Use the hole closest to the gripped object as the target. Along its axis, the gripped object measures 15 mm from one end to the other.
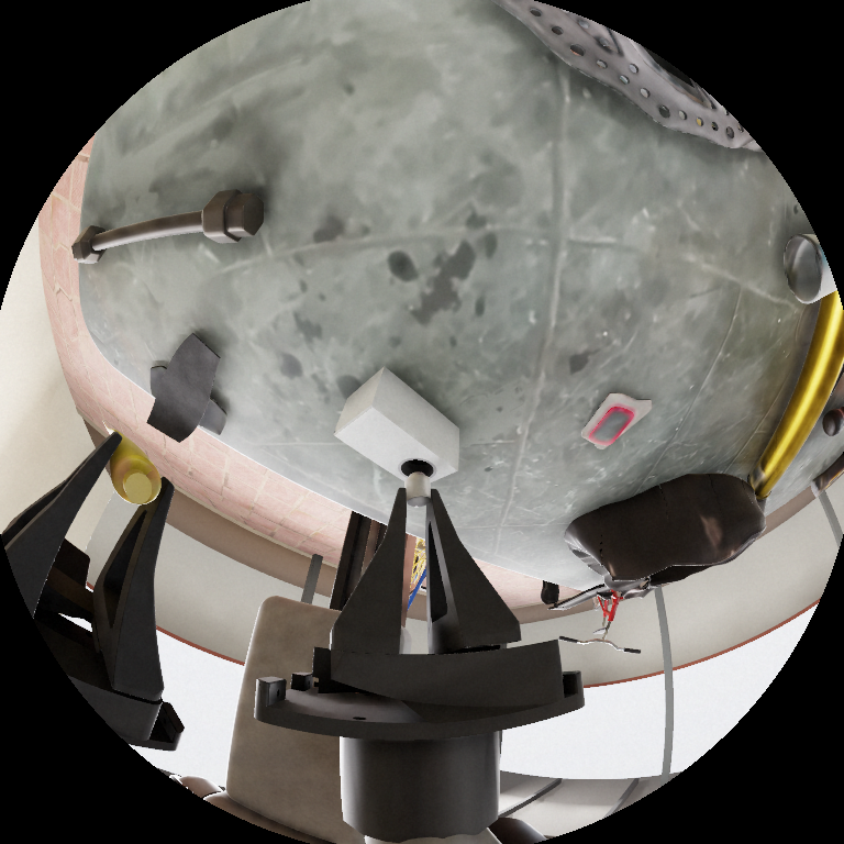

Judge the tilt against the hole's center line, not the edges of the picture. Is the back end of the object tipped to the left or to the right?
right
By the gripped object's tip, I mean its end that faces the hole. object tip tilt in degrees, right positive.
-11.3
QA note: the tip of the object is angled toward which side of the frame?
Left
